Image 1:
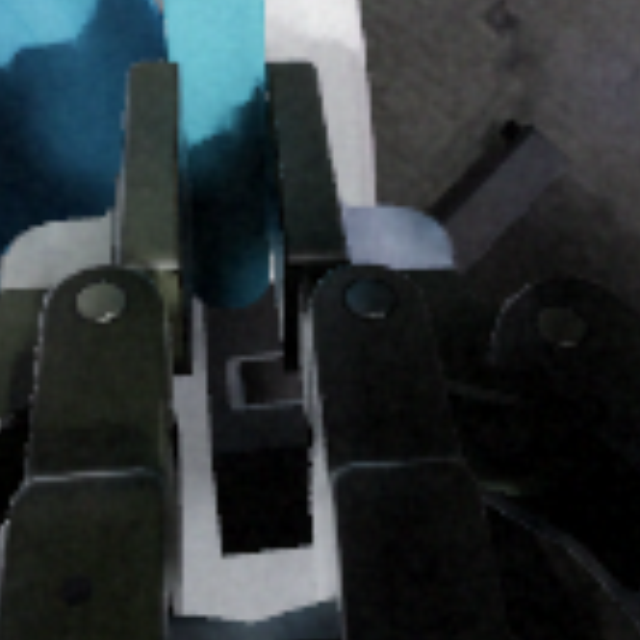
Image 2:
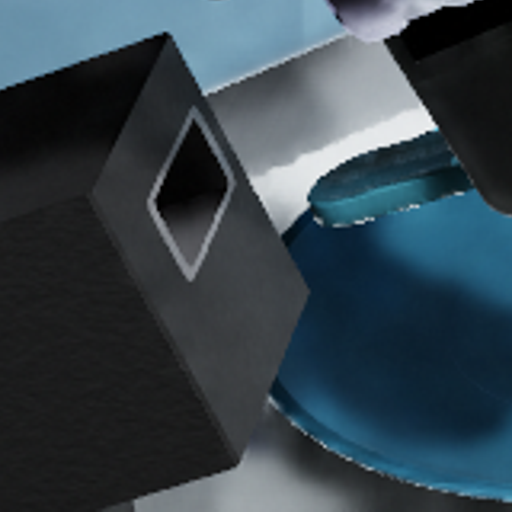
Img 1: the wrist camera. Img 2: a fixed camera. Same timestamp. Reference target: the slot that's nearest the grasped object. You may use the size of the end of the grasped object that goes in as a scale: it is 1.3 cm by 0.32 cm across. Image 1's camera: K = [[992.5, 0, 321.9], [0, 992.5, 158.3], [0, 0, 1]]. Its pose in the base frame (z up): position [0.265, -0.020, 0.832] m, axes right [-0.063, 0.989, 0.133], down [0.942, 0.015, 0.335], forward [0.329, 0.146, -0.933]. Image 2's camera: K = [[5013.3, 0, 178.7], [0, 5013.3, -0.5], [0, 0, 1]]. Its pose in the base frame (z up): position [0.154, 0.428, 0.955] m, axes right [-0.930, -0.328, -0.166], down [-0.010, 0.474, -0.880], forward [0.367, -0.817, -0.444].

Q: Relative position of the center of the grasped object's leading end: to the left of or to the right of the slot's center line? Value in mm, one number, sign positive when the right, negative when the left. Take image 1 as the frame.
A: -10
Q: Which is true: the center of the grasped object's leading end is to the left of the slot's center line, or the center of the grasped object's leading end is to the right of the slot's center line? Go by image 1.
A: Left
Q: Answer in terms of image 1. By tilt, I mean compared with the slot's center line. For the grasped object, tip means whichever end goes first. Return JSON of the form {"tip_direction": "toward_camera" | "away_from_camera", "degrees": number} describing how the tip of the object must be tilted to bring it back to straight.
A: {"tip_direction": "away_from_camera", "degrees": 2}
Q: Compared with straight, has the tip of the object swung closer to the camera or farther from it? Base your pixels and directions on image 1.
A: closer
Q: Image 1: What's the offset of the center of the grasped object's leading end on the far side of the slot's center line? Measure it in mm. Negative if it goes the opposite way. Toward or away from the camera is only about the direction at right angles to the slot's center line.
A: 9
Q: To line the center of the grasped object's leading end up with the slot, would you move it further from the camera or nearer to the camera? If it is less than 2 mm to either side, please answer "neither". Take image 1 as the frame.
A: Nearer
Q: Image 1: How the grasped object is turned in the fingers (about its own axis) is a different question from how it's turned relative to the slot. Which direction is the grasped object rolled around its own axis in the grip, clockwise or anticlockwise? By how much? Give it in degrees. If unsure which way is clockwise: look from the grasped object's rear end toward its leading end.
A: Clockwise, 3°
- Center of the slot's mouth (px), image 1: [298, 376]
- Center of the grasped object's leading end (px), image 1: [230, 304]
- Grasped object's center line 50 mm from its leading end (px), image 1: [214, 23]
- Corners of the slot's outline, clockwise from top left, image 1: [236, 360], [353, 349], [362, 393], [240, 405]
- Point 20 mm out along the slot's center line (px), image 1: [297, 285]
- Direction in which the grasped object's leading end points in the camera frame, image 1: [-0.01, 0.81, 0.59]
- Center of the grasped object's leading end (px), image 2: [313, 201]
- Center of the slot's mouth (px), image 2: [192, 192]
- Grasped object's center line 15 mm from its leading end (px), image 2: [436, 165]
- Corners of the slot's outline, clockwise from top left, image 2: [194, 115], [230, 183], [190, 272], [152, 202]
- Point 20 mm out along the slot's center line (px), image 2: [356, 138]
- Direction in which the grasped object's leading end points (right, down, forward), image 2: [-0.87, 0.27, 0.40]
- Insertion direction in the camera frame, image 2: [-0.86, 0.30, 0.40]
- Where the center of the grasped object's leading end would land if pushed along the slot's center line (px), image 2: [252, 221]
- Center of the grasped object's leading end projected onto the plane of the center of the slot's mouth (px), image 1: [232, 336]
